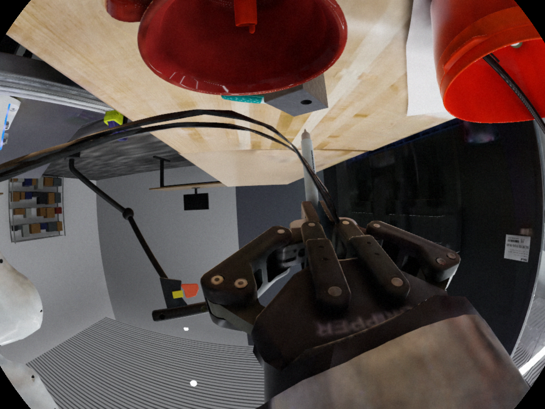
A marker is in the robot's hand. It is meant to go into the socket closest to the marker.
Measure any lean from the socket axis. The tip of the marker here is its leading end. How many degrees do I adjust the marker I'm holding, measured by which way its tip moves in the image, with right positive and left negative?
2°
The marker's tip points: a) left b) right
a
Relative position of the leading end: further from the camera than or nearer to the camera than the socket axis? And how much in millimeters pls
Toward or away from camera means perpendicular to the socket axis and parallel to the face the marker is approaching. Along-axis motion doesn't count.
Hard to tell from this view: somewhere between 0 mm and 11 mm further. A closer look or another angle would help.
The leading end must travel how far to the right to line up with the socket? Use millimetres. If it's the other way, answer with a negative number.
3
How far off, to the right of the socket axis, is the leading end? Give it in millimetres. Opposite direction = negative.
-3
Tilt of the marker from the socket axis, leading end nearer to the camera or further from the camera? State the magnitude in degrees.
19° further
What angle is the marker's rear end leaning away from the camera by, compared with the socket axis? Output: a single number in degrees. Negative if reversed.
-19
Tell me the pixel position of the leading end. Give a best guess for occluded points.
(305,129)
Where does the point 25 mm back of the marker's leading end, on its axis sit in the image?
(307,151)
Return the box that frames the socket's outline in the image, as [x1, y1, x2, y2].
[300, 99, 311, 104]
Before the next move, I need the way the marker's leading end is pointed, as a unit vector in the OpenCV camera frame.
[-0.02, -0.95, 0.31]
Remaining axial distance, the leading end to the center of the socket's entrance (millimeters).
27 mm
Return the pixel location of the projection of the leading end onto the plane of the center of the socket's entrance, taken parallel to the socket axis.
(302,103)
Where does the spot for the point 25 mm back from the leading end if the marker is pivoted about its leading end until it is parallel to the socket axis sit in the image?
(306,154)
